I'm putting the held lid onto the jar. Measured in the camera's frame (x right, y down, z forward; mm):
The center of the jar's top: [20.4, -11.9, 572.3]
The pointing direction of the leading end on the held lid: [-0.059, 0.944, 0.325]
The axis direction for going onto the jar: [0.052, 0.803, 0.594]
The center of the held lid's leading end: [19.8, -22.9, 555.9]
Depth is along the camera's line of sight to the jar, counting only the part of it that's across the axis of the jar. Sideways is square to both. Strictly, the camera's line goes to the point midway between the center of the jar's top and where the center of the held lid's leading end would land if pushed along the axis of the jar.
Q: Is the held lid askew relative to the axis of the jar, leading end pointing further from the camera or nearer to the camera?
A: Nearer
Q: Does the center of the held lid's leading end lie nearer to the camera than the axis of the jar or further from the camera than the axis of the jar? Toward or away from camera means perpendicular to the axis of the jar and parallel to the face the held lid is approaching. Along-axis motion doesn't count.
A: Nearer
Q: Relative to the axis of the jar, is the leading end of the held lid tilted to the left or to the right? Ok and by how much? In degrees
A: 6° left
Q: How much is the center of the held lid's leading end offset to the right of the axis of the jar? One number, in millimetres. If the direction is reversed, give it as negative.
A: 0.5
